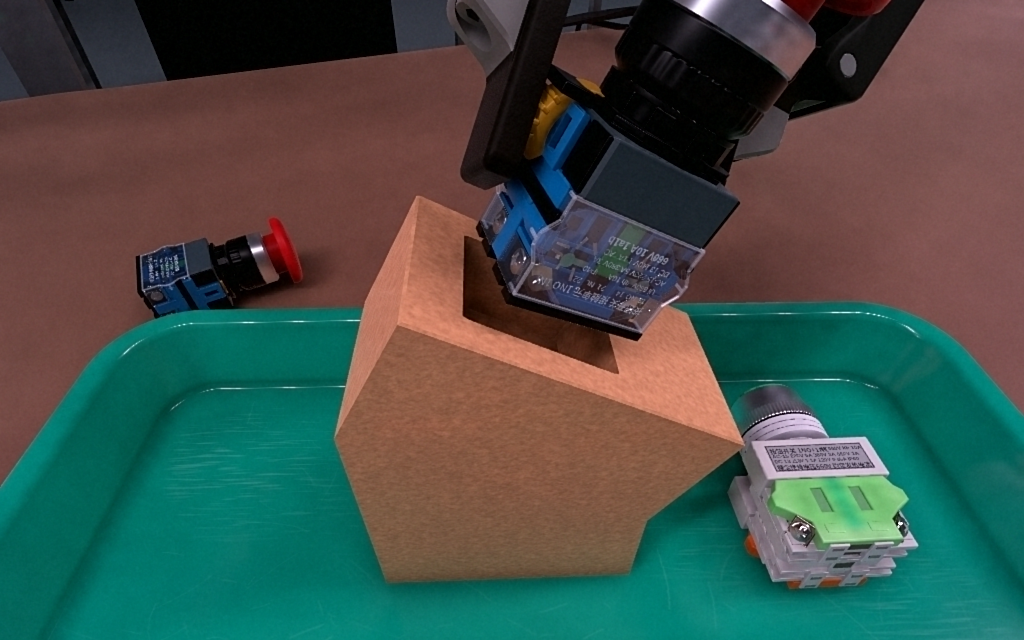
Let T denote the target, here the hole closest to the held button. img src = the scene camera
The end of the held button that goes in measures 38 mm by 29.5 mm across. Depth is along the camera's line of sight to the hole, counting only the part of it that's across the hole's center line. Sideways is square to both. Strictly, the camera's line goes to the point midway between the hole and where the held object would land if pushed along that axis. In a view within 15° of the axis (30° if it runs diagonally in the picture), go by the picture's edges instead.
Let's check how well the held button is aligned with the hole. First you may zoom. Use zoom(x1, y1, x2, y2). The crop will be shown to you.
zoom(280, 0, 880, 600)
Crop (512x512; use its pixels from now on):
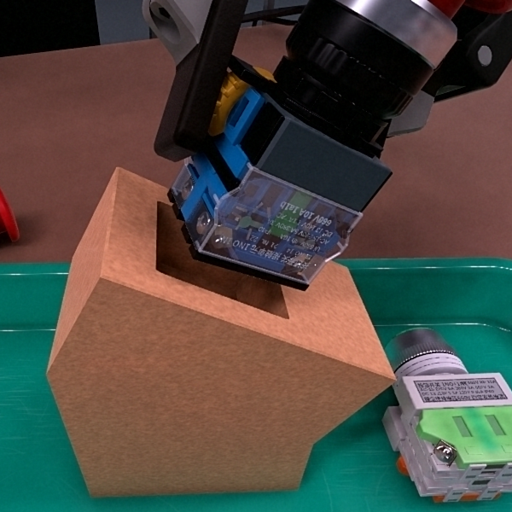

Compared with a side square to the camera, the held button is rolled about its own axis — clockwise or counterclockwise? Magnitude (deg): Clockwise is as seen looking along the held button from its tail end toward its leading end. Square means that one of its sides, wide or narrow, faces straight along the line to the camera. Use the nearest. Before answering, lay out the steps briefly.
Across its leading end, its midline runs from (178, 224) to (283, 258)
Square to the camera, that would run from (180, 206) to (288, 278)
So it's rolled about 35° counterclockwise
Answer: 35 deg counterclockwise

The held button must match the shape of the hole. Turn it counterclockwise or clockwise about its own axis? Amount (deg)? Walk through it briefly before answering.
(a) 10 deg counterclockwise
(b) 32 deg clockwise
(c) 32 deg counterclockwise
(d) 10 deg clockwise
Across its leading end, its midline runs from (178, 224) to (283, 258)
Matched to the hole, that would run from (176, 218) to (286, 264)
So it's rolled about 10° counterclockwise
Answer: d

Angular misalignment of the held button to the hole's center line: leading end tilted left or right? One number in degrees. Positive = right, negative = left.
3

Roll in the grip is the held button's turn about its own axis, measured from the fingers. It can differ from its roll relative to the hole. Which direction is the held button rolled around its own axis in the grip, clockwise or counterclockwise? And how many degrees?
8 deg counterclockwise

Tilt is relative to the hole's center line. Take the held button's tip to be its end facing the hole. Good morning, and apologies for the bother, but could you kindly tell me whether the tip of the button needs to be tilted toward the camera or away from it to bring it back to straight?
Away

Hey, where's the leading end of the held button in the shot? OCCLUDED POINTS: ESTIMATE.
(234, 242)

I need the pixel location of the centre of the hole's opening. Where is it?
(221, 258)

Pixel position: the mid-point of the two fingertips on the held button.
(254, 192)

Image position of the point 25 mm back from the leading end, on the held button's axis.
(287, 162)

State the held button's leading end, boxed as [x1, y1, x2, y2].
[166, 194, 304, 291]

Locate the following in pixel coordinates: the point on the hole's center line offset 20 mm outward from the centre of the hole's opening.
(262, 202)

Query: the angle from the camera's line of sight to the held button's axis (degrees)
67

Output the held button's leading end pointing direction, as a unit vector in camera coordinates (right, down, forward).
[-0.47, 0.74, 0.47]

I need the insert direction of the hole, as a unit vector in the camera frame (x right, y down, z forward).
[-0.48, 0.67, 0.56]

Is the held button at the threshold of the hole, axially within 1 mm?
no

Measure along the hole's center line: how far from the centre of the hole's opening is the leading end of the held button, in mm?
6.2 mm

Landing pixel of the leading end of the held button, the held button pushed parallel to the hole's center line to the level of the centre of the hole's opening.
(222, 258)

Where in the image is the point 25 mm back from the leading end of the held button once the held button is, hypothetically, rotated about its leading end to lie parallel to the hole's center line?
(290, 167)

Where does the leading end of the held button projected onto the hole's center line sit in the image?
(233, 242)
